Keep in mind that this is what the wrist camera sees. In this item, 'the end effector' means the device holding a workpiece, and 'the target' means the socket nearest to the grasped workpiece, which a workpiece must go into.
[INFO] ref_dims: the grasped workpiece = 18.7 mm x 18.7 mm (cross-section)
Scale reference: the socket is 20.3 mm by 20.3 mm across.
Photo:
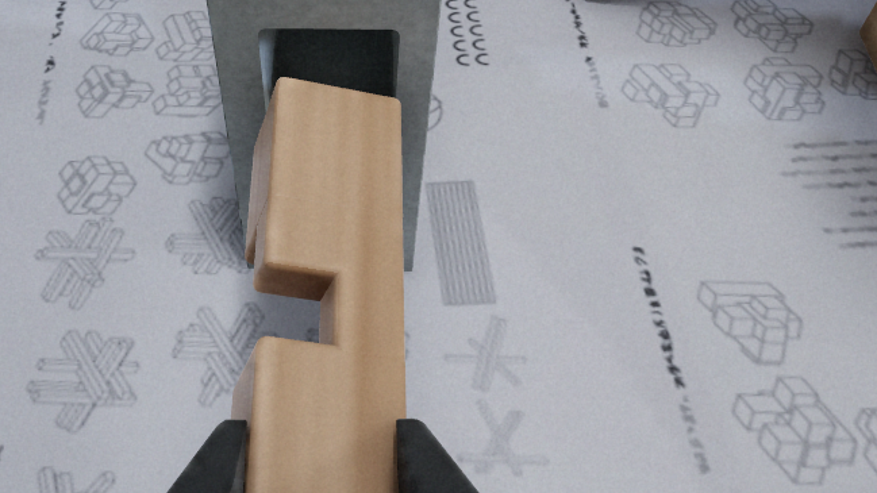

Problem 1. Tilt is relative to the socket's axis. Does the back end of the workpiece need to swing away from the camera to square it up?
No
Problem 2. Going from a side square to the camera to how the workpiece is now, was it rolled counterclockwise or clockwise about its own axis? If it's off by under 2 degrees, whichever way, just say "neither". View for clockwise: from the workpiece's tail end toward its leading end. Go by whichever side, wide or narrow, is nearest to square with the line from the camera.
clockwise
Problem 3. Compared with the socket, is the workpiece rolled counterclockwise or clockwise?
clockwise
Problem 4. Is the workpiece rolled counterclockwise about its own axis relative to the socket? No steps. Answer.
no
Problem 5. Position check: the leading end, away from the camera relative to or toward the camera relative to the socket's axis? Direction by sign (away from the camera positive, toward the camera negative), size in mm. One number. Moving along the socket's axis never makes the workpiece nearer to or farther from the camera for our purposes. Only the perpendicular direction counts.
+4.9
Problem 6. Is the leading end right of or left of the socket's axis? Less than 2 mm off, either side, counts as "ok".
ok
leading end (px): (324, 122)
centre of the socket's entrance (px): (329, 80)
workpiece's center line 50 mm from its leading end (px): (312, 442)
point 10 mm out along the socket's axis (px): (327, 129)
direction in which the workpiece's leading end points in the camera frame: [0.04, -0.85, 0.52]
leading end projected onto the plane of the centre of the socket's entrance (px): (325, 103)
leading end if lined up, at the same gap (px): (328, 99)
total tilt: 5 degrees
